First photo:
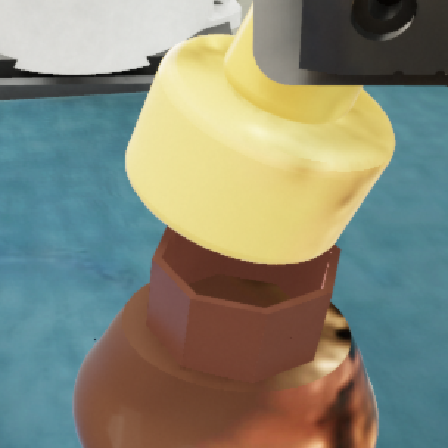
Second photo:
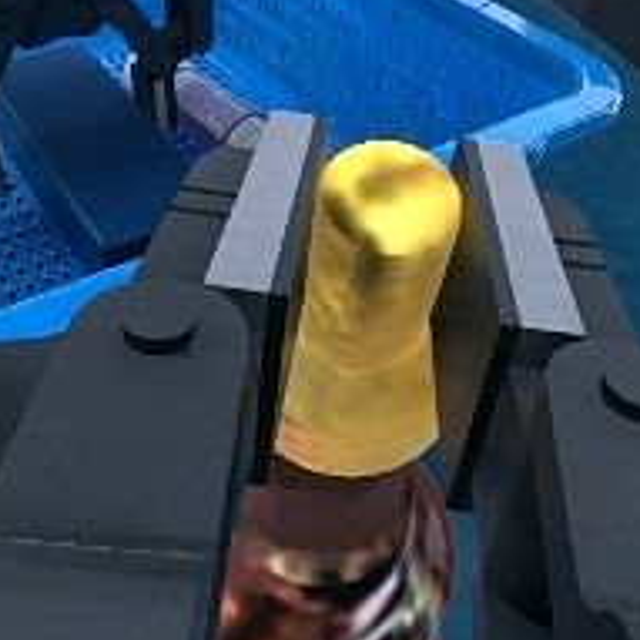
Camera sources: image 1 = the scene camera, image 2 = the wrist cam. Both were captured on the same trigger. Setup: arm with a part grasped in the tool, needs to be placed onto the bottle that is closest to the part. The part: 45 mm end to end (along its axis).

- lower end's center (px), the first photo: [228, 194]
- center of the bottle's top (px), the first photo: [247, 254]
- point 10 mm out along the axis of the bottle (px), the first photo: [256, 201]
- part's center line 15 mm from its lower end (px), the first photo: [271, 112]
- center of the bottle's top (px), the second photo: [320, 420]
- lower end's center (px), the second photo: [346, 364]
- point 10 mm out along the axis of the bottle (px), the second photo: [324, 379]
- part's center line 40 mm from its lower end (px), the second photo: [384, 220]
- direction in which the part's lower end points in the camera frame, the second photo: [-0.10, 0.55, 0.83]
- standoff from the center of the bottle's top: 8.3 mm
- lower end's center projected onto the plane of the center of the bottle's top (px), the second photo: [342, 398]
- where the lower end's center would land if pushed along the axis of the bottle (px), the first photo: [221, 237]
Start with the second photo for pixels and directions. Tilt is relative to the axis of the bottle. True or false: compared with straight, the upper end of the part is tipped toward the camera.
True
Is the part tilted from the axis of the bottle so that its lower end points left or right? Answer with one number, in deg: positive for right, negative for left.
-3
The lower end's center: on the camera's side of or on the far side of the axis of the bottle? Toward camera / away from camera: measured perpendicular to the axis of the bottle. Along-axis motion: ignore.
far side
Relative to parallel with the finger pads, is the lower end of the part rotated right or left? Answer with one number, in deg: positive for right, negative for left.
-1
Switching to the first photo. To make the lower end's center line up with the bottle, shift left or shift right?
right
